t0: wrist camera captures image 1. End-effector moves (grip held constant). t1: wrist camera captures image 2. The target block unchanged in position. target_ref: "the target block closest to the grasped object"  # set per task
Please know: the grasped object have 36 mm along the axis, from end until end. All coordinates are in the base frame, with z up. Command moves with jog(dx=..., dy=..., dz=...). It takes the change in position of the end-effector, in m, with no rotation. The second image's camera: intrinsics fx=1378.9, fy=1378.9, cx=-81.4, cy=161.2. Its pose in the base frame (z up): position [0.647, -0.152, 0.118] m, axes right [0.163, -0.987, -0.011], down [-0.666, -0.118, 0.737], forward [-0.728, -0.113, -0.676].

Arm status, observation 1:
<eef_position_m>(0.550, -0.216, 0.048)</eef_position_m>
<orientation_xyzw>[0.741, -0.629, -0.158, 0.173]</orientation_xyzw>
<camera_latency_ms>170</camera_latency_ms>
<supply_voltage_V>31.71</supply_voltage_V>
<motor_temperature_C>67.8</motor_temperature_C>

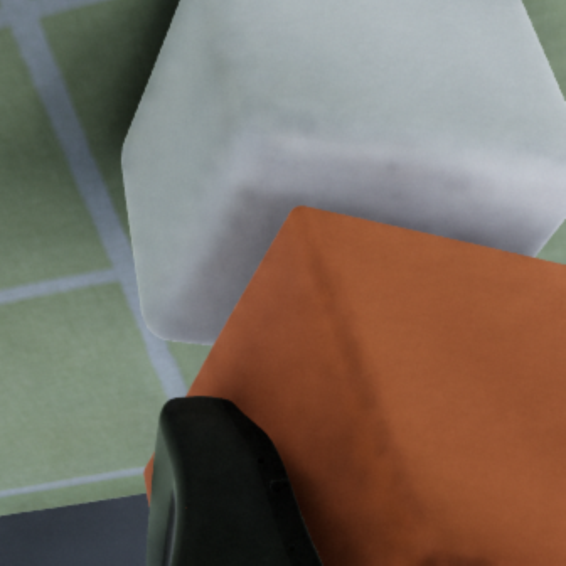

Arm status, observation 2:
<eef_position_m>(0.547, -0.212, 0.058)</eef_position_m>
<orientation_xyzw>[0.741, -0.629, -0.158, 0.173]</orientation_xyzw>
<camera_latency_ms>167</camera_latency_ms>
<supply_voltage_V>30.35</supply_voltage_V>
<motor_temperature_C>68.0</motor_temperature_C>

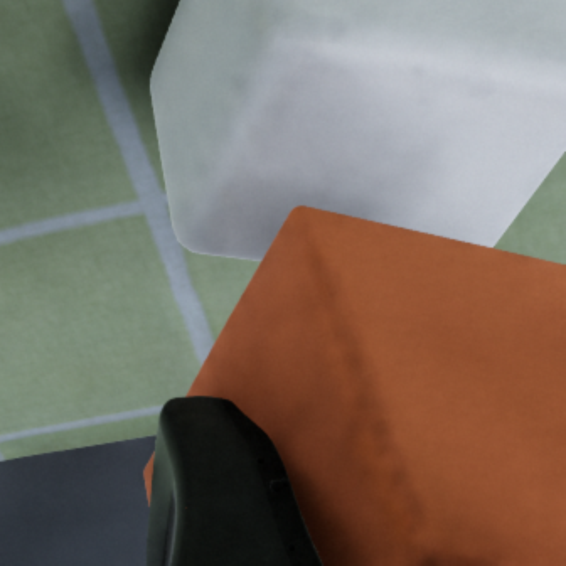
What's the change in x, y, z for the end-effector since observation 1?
(-0.003, 0.004, 0.010)

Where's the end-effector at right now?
(0.547, -0.212, 0.058)
